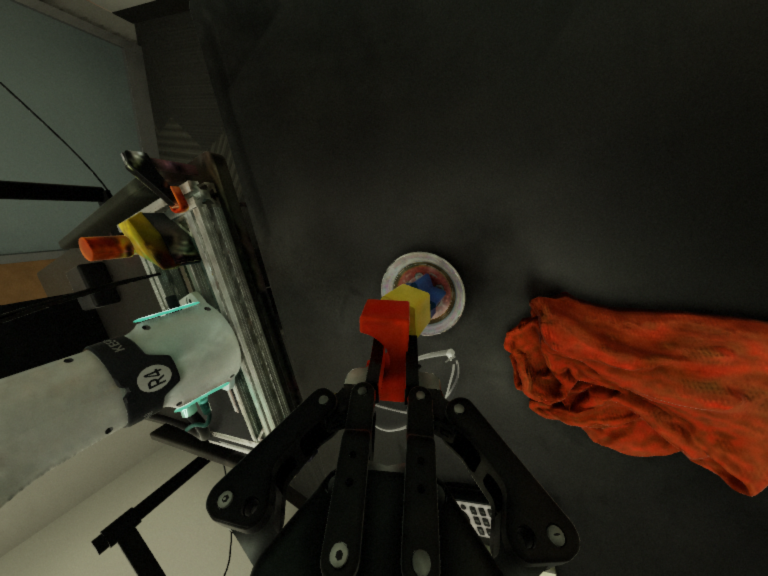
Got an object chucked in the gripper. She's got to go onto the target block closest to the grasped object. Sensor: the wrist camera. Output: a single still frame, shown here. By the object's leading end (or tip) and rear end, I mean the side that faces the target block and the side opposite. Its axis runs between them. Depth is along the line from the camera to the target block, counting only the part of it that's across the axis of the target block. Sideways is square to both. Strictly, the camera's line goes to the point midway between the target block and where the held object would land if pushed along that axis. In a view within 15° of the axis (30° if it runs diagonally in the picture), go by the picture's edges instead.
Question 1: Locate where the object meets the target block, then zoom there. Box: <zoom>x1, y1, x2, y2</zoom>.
<zoom>320, 280, 450, 410</zoom>
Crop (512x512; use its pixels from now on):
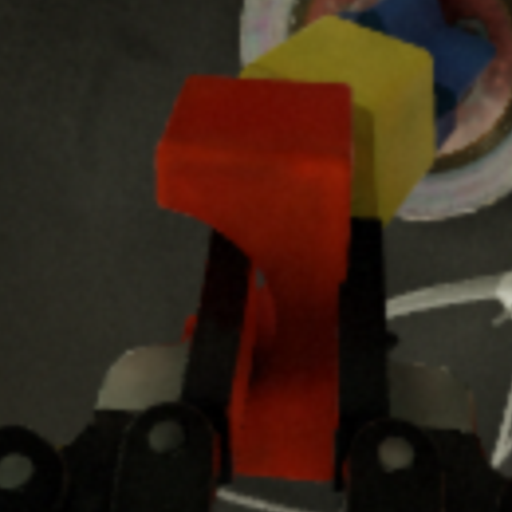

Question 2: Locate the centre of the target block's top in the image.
[286, 166]

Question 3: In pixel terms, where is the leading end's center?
[265, 227]

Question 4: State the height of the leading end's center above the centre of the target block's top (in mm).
9 mm

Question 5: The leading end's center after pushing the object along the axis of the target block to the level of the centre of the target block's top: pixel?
[284, 208]

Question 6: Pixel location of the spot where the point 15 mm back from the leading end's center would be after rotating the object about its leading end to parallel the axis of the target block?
[229, 265]

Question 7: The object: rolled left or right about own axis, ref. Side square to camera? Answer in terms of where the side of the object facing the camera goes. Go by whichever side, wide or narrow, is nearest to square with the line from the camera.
left

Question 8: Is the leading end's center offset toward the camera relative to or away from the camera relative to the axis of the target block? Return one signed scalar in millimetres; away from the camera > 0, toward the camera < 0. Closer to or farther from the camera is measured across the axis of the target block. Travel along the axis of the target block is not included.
+7

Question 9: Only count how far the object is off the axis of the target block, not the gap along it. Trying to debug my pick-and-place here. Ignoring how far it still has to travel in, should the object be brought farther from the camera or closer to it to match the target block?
Closer

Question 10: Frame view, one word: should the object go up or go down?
up

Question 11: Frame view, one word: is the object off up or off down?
down

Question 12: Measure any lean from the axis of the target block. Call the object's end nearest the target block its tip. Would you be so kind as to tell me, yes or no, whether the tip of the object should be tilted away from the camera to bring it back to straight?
No

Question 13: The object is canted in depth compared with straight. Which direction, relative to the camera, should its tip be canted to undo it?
Toward the camera

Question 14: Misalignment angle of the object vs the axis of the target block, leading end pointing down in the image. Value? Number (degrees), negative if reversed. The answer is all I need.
-17

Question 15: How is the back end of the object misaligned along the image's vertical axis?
Tilted down
